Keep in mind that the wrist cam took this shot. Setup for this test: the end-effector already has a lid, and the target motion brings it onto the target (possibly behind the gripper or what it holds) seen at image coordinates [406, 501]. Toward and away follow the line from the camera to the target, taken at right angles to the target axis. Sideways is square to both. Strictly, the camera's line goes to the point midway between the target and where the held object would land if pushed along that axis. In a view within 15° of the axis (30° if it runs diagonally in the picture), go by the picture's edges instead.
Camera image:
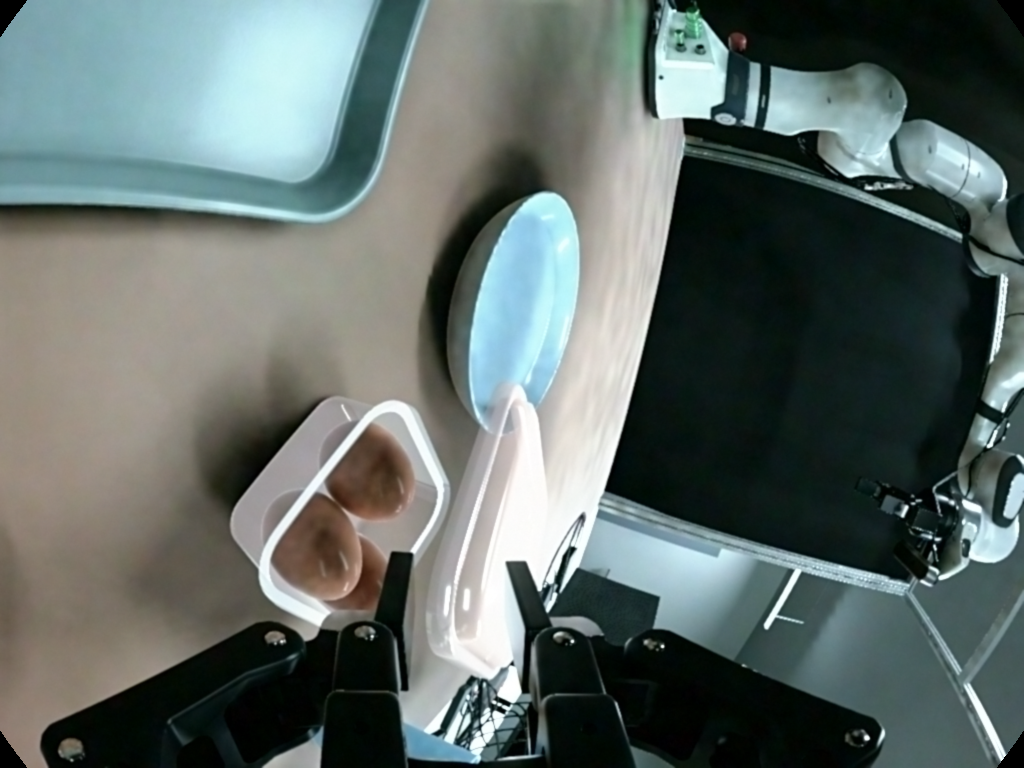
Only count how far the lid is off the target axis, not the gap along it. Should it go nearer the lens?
Yes
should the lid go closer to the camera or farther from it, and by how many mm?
closer to the camera, 2.1 mm
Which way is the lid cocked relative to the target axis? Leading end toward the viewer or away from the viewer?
toward
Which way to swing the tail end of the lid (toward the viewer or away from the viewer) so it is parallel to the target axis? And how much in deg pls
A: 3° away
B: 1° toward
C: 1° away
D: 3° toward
D
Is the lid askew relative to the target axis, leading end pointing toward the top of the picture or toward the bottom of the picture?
down
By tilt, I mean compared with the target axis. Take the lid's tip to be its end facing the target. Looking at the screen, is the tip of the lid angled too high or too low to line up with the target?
Too low
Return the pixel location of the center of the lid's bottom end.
(493, 543)
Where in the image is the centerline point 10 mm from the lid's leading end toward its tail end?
(518, 547)
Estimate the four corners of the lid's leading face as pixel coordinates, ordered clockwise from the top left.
(504, 355), (530, 499), (485, 682), (409, 638)
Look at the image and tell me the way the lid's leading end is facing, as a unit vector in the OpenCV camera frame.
[-0.97, -0.07, 0.24]
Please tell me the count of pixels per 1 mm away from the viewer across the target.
1.2
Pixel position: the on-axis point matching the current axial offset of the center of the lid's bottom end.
(492, 542)
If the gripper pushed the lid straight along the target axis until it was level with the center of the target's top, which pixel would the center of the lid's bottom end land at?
(408, 503)
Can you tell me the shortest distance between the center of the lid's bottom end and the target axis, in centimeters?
0.21
